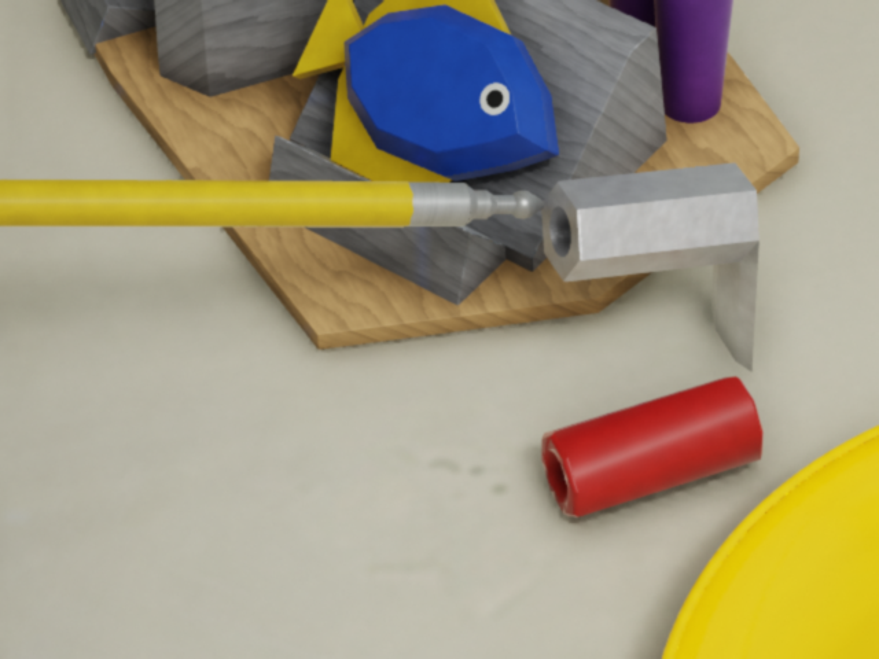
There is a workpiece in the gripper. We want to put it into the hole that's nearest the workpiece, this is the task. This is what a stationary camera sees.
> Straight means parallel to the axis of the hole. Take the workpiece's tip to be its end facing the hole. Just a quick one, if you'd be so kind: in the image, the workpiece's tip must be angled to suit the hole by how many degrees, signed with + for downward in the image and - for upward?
-6°

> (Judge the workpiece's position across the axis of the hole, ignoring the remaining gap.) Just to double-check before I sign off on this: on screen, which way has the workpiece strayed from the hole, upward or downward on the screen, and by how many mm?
Upward, 6 mm

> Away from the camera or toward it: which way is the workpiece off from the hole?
away
